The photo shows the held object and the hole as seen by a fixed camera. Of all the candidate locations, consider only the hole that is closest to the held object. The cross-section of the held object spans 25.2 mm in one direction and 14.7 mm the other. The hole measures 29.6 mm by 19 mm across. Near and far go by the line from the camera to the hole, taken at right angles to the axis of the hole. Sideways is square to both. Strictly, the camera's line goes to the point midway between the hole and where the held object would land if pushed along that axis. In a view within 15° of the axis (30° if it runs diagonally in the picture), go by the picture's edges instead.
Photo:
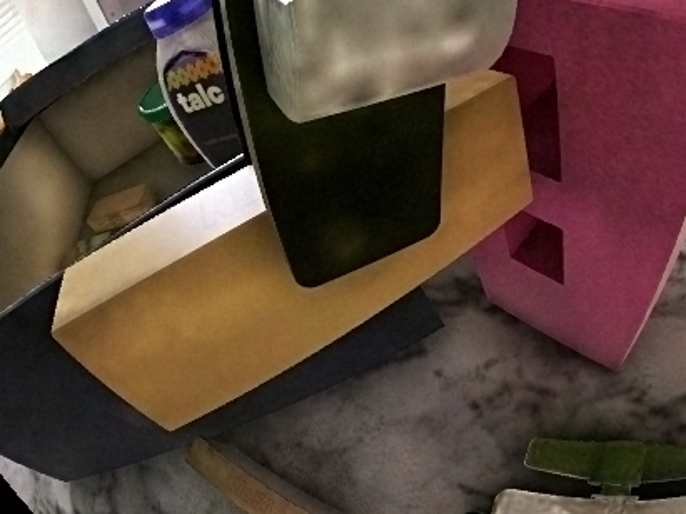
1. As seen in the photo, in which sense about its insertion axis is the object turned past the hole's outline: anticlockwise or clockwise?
anticlockwise

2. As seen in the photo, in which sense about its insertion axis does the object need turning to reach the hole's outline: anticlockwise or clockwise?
clockwise

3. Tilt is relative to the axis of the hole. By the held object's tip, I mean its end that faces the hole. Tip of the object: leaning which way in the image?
Right

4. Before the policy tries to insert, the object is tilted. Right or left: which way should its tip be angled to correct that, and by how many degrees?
Left, 12 degrees

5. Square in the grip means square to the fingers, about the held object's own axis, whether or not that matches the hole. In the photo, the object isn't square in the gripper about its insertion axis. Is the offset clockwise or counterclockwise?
Counterclockwise

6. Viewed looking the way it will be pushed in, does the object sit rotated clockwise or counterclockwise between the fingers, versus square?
counterclockwise
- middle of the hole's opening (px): [514, 113]
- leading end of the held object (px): [497, 131]
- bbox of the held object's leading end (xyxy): [458, 59, 534, 201]
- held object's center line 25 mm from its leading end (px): [378, 204]
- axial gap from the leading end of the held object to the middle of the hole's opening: 5.6 mm
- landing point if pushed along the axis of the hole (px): [515, 113]
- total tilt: 12°
